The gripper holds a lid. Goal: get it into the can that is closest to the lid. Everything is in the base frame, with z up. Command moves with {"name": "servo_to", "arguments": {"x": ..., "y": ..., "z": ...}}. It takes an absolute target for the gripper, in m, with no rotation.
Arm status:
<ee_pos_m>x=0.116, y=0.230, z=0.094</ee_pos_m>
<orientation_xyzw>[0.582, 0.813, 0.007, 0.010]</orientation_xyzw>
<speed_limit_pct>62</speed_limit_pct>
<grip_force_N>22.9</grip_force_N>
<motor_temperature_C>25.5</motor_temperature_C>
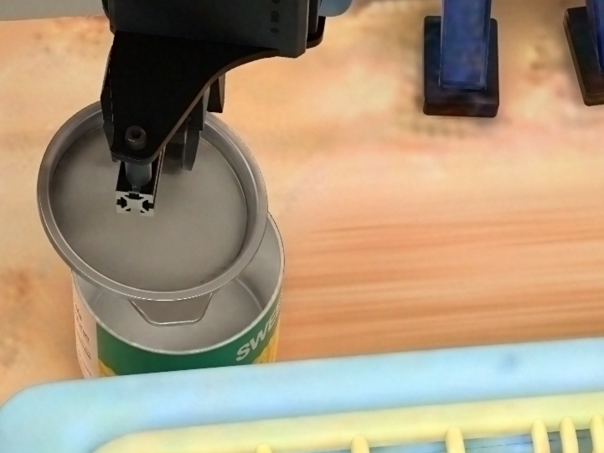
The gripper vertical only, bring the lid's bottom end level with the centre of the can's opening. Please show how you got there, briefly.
Now at x=0.116, y=0.230, z=0.094
Move by x=0.000, y=0.000, z=-0.039
x: 0.116 + 0.000 = 0.116
y: 0.230 + 0.000 = 0.230
z: 0.094 - 0.039 = 0.055
=> {"name": "servo_to", "arguments": {"x": 0.116, "y": 0.230, "z": 0.055}}
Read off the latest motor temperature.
25.5 C
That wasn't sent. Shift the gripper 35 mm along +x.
{"name": "servo_to", "arguments": {"x": 0.151, "y": 0.230, "z": 0.094}}
